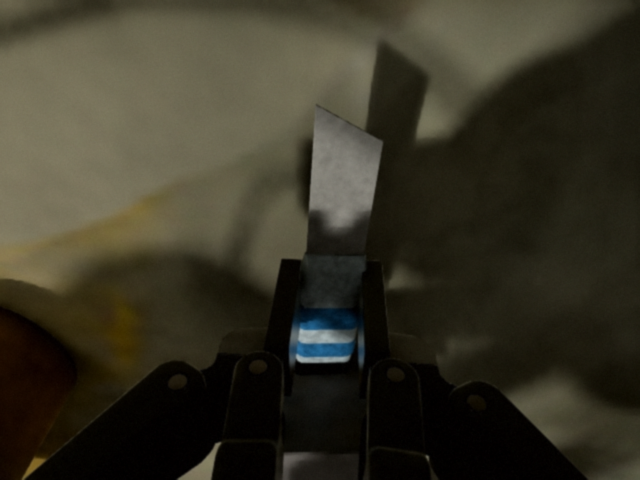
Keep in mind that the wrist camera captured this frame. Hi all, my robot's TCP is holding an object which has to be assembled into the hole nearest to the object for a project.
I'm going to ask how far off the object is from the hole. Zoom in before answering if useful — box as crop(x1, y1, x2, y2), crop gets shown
crop(170, 190, 410, 430)
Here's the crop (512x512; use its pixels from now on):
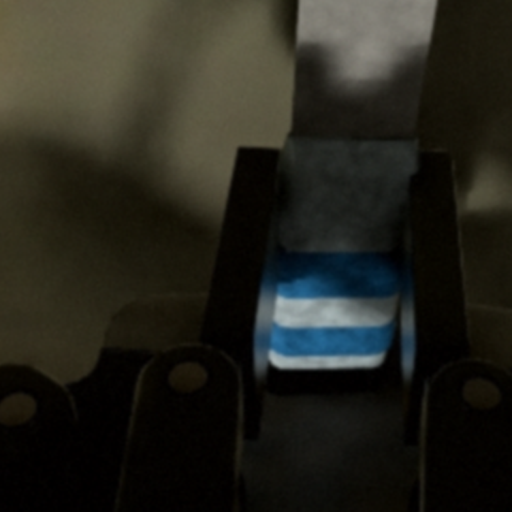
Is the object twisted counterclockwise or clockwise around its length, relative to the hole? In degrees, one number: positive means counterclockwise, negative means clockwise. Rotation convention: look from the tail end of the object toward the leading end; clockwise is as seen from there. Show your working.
Across its leading end, its midline runs from (271, 360) to (380, 359)
Matched to the hole, that would run from (271, 356) to (380, 363)
So it's rolled about 5° counterclockwise
Answer: 5
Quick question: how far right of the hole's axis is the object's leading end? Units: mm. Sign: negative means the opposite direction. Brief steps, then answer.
Leading end at (326, 359), hole at (326, 373)
Gap along the axis ≈ 4.4 mm
Pushed straight in, it lands at (328, 375)
Its miss has a component of 2.4 px right
Scale that way ≈ 5.45 px/mm
Offset = 2.4 / 5.45 = 0.4 mm
Answer: 0.4
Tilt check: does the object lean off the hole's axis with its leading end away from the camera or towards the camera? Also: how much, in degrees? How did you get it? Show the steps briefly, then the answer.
If it were straight, the object would be seen about 38° from end-on
It's seen about 36° from end-on
Its tail end leans 38 - 36 = 2° towards the camera, so its leading end points away from the camera
Answer: Away, 2°
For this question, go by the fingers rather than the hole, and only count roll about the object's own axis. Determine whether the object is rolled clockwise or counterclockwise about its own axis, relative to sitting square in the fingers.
Counterclockwise
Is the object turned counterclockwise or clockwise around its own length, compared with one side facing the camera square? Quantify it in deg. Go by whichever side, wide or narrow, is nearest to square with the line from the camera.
Counterclockwise, 10°
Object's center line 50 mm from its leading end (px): (350, 151)
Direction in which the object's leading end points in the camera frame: [-0.07, 0.78, 0.62]
